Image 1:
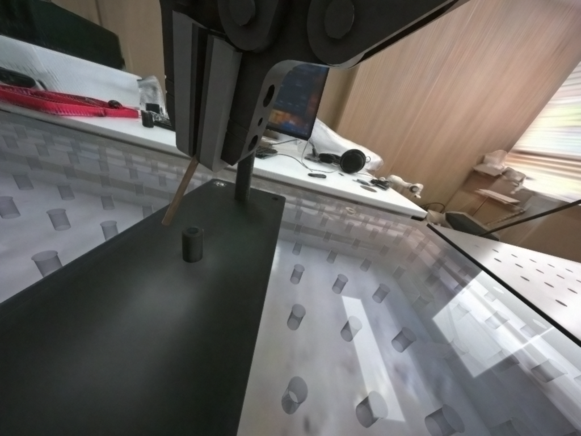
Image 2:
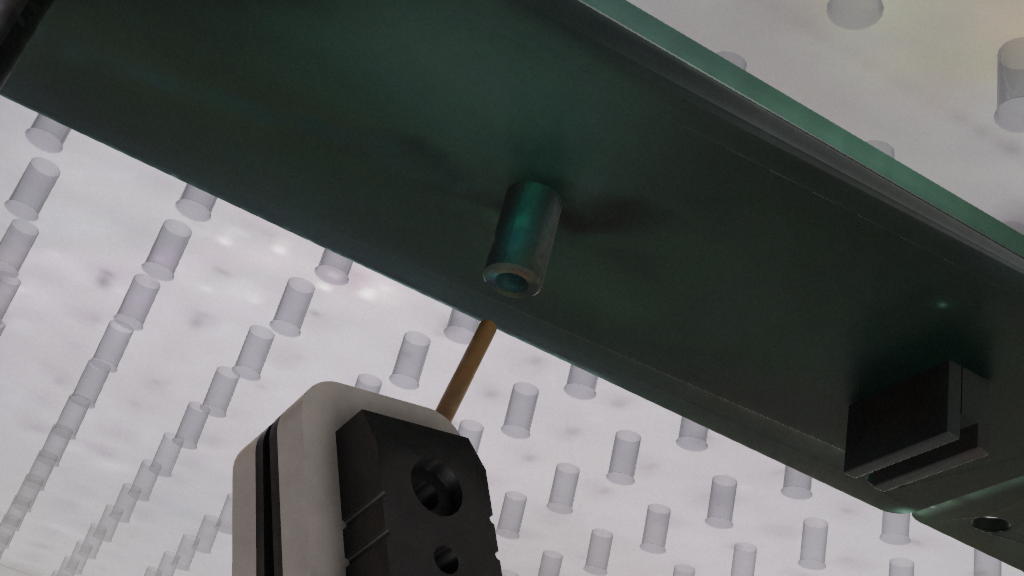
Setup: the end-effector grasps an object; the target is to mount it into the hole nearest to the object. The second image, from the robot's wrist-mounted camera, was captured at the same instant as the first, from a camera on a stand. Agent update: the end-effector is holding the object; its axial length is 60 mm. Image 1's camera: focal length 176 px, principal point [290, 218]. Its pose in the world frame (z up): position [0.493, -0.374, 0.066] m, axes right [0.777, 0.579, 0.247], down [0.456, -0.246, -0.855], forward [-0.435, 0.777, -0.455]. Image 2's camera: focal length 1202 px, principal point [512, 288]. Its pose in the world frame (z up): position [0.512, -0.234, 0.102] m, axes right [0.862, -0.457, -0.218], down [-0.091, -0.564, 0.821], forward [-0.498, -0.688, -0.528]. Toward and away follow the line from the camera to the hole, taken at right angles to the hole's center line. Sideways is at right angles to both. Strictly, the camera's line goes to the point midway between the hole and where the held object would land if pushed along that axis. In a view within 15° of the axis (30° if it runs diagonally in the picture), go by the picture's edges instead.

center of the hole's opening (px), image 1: [192, 230]
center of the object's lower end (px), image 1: [165, 224]
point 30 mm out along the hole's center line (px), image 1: [192, 156]
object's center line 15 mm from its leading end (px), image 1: [180, 191]
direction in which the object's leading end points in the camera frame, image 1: [-0.53, 0.83, 0.19]
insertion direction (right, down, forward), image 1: [-0.25, 0.86, 0.46]
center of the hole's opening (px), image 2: [511, 282]
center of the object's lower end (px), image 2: [488, 325]
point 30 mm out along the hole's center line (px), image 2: [456, 490]
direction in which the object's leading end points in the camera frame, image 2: [0.27, -0.54, 0.79]
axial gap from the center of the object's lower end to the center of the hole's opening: 1.6 mm
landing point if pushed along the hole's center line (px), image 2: [491, 316]
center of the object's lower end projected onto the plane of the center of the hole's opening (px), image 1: [165, 227]
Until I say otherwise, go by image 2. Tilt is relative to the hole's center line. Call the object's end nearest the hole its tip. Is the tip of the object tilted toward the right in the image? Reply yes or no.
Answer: yes
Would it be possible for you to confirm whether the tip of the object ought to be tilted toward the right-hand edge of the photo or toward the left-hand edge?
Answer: It ought to be tilted toward the left-hand edge.
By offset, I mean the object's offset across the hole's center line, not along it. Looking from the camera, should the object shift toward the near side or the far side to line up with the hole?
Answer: Near side
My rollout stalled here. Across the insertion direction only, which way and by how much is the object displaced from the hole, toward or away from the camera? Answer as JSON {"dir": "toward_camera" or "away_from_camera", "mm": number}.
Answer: {"dir": "away_from_camera", "mm": 9.8}
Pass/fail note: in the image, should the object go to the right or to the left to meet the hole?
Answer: To the right
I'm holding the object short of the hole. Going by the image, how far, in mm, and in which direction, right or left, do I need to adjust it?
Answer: 1.5 mm, right
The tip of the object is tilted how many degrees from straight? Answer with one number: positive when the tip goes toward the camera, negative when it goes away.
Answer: -21°
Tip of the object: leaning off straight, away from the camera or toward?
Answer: Away
